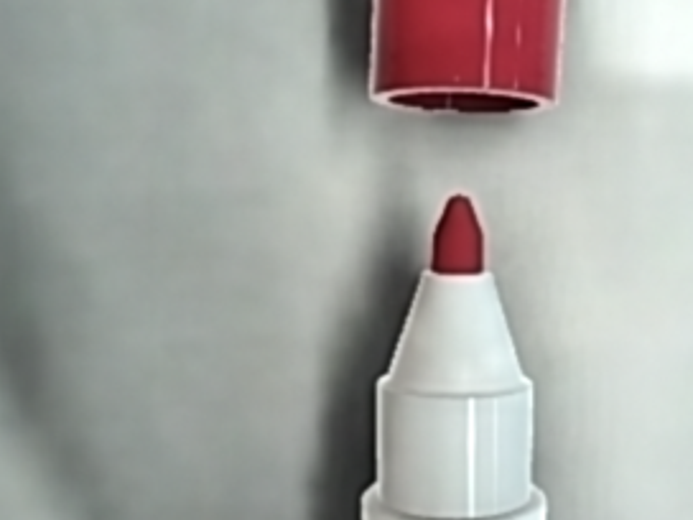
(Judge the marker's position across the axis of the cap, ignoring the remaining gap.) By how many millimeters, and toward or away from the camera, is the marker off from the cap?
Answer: 4.7 mm toward the camera.
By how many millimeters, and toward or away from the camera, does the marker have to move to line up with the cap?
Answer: 4.7 mm away from the camera.
